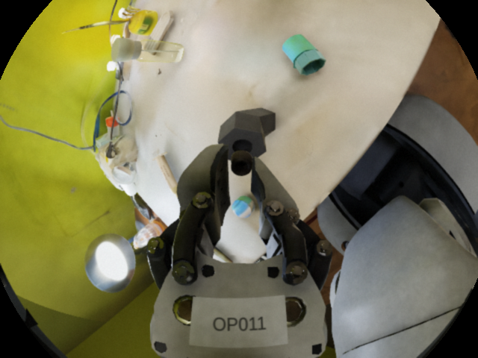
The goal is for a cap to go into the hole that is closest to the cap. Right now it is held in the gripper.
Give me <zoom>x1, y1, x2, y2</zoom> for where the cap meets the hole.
<zoom>200, 100, 300, 200</zoom>
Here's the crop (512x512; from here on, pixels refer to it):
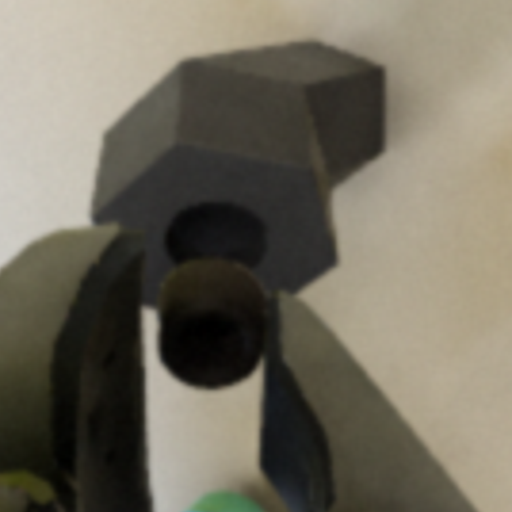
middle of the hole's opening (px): (216,242)
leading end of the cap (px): (211,304)
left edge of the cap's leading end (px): (156,303)
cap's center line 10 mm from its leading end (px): (210,343)
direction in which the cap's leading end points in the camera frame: [0.03, -0.63, 0.78]
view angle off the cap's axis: 33 degrees
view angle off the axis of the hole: 41 degrees
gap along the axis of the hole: 17.9 mm
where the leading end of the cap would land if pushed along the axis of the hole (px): (213,226)
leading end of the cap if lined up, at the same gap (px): (215,320)
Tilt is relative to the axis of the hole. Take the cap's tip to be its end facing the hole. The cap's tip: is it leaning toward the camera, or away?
away
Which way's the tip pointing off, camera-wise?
Away from the camera.
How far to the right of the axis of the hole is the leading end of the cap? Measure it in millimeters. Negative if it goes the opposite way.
-0.6
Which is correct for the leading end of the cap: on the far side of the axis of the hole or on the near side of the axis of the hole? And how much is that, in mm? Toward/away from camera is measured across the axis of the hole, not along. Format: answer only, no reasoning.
near side, 3.4 mm
